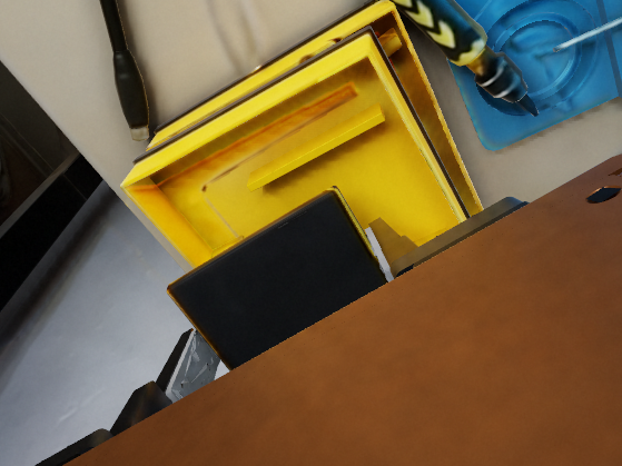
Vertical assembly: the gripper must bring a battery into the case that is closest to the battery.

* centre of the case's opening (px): (349, 284)
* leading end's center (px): (314, 331)
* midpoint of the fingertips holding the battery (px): (289, 297)
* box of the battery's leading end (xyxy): [164, 183, 447, 449]
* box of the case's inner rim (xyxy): [125, 40, 535, 426]
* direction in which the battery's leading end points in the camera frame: [-0.06, -0.38, 0.92]
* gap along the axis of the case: 17.0 mm
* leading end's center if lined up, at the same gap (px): (351, 315)
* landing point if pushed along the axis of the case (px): (315, 299)
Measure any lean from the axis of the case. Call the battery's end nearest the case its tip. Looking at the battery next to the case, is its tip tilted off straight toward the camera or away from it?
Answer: Its tip is tilted off away from the camera.
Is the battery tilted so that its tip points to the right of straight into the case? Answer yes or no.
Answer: no
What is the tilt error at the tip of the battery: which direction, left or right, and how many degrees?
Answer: Left, 8°
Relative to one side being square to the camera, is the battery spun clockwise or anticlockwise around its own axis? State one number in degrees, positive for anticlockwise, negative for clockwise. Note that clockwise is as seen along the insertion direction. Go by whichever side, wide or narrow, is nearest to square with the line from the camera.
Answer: 21
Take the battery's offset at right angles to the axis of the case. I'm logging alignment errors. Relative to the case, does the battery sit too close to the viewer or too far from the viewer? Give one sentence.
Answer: It sits too far from the viewer.
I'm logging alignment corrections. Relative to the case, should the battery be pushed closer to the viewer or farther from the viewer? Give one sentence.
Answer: It should be pushed closer to the viewer.
